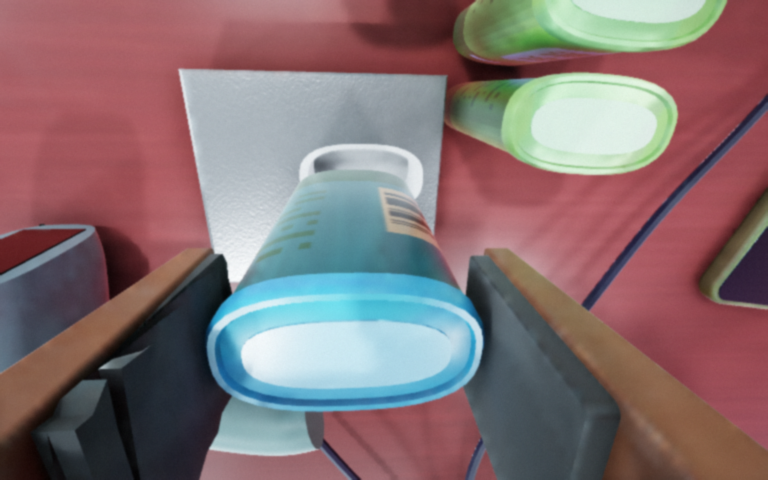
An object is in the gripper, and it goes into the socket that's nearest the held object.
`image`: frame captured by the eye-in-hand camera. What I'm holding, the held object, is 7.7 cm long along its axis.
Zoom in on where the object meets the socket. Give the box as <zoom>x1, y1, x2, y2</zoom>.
<zoom>120, 90, 480, 450</zoom>
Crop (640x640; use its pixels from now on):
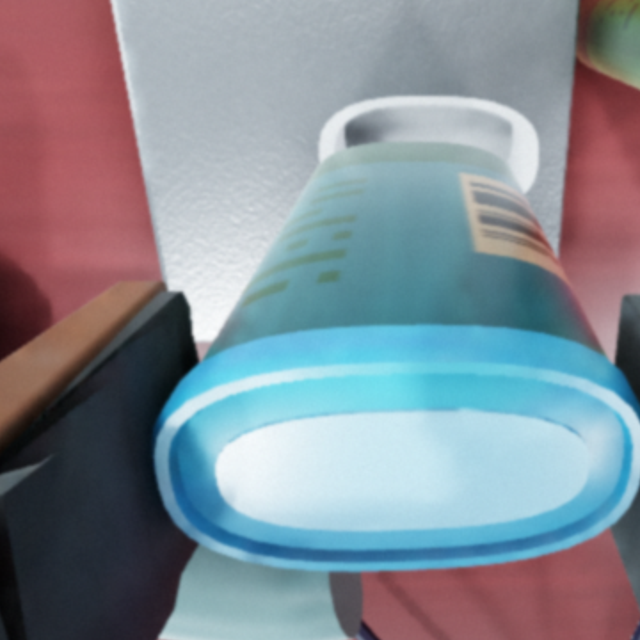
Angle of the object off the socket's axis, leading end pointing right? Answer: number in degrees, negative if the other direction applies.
0
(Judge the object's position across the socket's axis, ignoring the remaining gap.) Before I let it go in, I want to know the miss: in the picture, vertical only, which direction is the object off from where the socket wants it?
Down
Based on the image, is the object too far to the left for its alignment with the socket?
Yes
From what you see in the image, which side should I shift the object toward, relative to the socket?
The right
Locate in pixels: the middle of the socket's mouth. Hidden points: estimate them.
[430, 158]
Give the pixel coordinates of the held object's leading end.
[415, 196]
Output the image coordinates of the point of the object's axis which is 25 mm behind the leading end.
[413, 243]
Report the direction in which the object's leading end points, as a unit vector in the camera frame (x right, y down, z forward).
[-0.07, -0.39, 0.92]
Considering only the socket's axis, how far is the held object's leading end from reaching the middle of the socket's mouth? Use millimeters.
Unclear when looking along the axis: probably 12 to 27 mm. A look from the side would settle it.
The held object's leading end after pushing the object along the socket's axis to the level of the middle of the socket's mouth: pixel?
[416, 173]
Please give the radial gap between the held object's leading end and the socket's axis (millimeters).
4.5
